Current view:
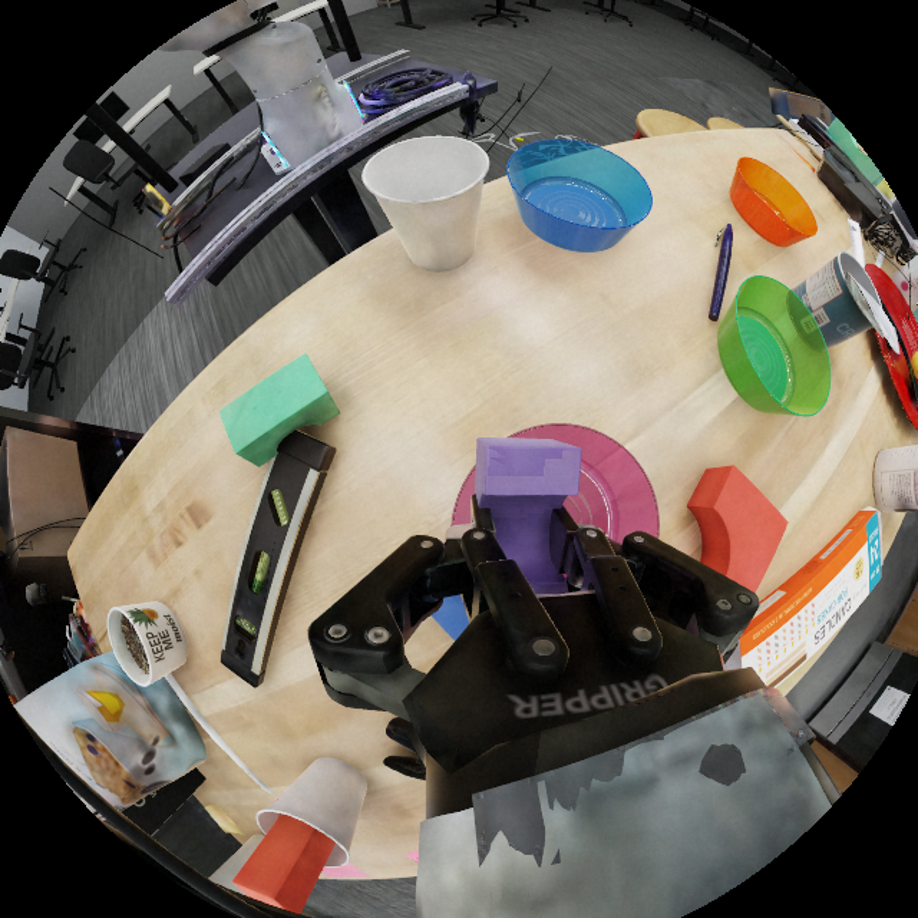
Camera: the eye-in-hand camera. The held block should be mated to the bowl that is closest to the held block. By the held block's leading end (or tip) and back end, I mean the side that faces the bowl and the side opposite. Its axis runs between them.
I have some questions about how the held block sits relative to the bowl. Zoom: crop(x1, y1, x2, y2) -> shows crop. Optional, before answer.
crop(250, 260, 730, 740)
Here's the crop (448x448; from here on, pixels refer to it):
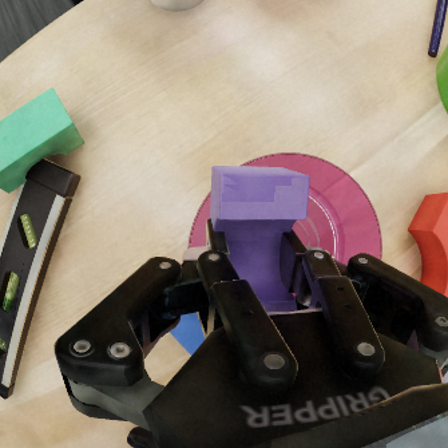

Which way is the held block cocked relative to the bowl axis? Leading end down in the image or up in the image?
Up

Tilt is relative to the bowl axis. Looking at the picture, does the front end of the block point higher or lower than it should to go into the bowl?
higher

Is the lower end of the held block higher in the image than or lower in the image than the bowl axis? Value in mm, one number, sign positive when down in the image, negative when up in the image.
-11.6

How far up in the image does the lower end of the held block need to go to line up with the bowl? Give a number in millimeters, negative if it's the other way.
-11.6

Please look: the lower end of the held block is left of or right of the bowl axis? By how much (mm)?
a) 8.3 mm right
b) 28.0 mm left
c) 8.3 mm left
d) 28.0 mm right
b

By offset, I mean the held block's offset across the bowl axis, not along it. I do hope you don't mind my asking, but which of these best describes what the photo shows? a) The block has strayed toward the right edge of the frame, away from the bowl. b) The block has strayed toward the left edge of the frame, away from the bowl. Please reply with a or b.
b

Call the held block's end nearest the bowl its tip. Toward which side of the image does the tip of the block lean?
Left

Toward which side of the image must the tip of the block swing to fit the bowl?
Right
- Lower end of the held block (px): (244, 237)
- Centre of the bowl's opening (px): (290, 254)
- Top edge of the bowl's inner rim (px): (289, 154)

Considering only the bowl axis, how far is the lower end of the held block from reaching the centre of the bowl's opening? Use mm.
Unclear from nearly end-on: about 0 to 15 mm. A side view would help.
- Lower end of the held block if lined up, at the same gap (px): (295, 257)
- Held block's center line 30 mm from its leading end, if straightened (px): (248, 241)
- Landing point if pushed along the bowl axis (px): (242, 235)
